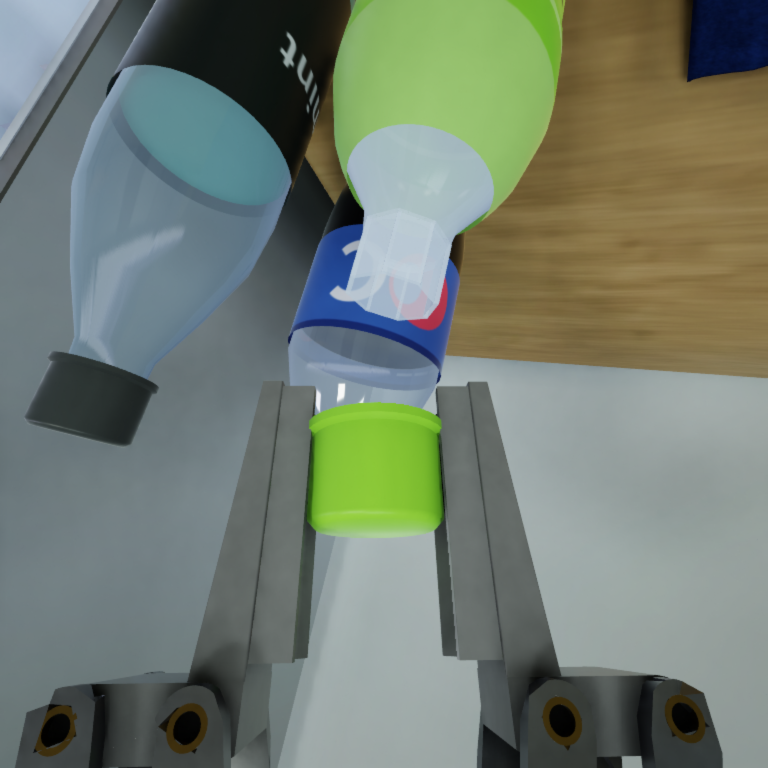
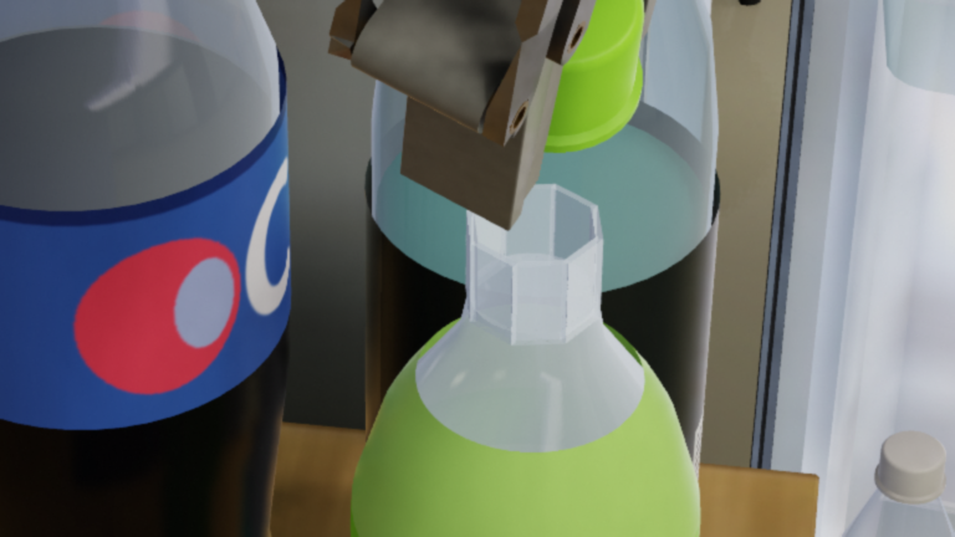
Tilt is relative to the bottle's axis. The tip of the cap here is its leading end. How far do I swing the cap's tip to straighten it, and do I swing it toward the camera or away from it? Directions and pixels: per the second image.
17°, toward the camera
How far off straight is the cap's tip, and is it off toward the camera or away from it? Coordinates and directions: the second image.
17°, away from the camera
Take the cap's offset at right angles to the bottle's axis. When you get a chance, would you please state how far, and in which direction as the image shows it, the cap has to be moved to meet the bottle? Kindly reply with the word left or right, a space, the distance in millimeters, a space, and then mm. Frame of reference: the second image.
left 2.0 mm
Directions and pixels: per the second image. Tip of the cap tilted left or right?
Left
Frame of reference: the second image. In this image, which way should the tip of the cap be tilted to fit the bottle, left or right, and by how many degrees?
Right, 3 degrees
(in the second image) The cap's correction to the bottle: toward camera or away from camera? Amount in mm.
Away from camera, 6.4 mm.
